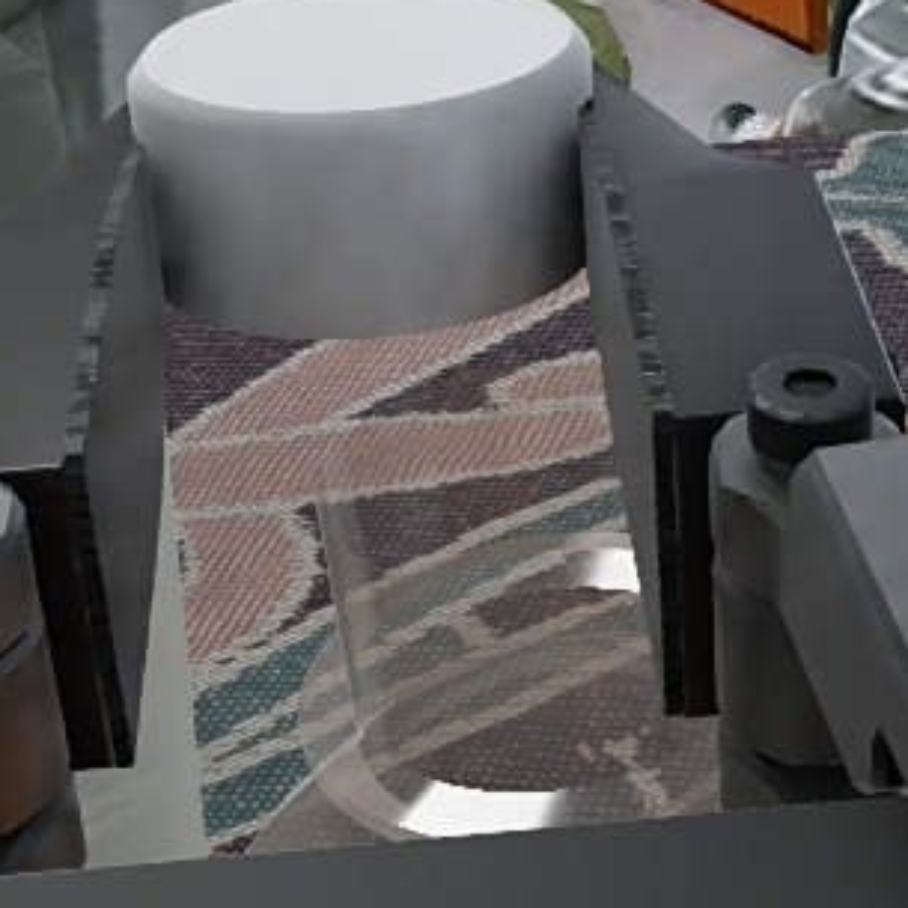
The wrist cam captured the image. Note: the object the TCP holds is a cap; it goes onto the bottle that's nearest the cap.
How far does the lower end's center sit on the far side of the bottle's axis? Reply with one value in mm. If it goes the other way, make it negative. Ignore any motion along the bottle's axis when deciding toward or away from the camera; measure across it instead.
13.1

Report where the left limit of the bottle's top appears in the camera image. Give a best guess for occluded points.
(296, 703)

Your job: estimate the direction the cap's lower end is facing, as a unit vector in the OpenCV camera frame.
[0.05, 0.94, 0.34]

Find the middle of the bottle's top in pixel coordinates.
(553, 662)

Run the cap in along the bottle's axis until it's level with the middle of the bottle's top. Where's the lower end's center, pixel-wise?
(427, 580)

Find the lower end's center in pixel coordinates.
(374, 244)

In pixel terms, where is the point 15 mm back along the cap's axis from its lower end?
(358, 46)

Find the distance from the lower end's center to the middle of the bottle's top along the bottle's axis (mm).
28.7 mm

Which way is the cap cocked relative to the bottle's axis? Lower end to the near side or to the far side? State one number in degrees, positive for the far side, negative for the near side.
-3

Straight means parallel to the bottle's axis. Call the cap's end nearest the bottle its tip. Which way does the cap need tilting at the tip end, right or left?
Right

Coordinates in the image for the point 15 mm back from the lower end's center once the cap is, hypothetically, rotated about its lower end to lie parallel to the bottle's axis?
(344, 51)

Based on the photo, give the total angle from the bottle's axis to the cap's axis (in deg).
5°
